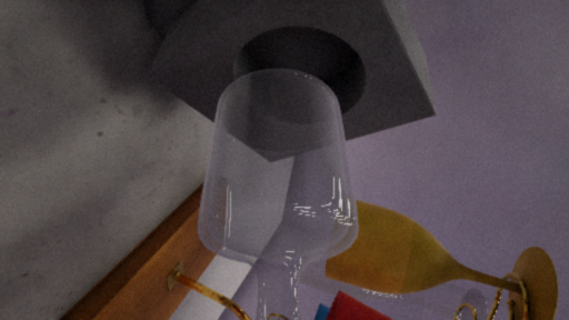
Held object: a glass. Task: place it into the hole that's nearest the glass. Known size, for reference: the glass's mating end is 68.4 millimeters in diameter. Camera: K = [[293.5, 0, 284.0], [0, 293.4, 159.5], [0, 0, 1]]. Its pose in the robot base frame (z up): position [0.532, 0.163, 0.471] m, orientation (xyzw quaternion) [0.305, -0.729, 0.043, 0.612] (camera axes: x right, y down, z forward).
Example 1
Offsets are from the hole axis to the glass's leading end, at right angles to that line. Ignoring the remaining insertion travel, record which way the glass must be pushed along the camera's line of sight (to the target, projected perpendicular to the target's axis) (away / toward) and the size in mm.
Toward, 9.7 mm
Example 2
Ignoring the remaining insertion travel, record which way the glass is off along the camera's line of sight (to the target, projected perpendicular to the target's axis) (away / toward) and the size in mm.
Away, 9.7 mm
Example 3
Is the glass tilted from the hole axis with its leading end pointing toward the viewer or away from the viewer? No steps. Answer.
away
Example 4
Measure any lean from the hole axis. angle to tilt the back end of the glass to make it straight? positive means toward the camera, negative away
-6.1°
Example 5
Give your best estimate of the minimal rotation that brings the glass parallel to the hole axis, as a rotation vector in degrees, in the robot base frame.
[-7, -1, 5]
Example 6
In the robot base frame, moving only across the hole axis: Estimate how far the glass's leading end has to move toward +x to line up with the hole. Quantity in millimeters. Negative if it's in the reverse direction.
+8.4
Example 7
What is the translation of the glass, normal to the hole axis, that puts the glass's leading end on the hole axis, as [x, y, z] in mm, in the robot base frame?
[8.4, -2.9, 9.4]
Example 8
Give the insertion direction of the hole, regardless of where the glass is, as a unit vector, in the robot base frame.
[0.00, -0.96, -0.29]
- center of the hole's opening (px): (298, 84)
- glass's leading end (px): (278, 117)
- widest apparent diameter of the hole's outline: 133 px
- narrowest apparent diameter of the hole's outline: 97 px
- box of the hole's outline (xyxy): [233, 26, 366, 123]
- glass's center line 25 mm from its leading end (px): (278, 153)
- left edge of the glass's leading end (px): (217, 114)
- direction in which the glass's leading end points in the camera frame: [-0.01, -0.82, 0.57]
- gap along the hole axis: 17.8 mm
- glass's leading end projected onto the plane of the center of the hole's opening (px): (282, 94)
